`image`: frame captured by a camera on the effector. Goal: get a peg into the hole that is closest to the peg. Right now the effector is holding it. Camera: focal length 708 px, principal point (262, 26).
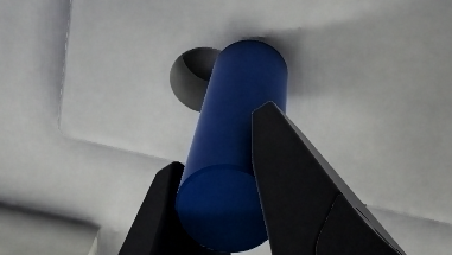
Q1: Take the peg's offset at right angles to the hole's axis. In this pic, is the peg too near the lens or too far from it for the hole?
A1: Too near
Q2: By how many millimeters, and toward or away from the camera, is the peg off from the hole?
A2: 5.7 mm toward the camera.
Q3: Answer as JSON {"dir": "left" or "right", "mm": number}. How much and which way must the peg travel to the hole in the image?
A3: {"dir": "left", "mm": 8.8}
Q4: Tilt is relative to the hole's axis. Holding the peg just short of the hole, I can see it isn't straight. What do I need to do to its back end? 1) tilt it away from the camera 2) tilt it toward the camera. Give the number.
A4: 1
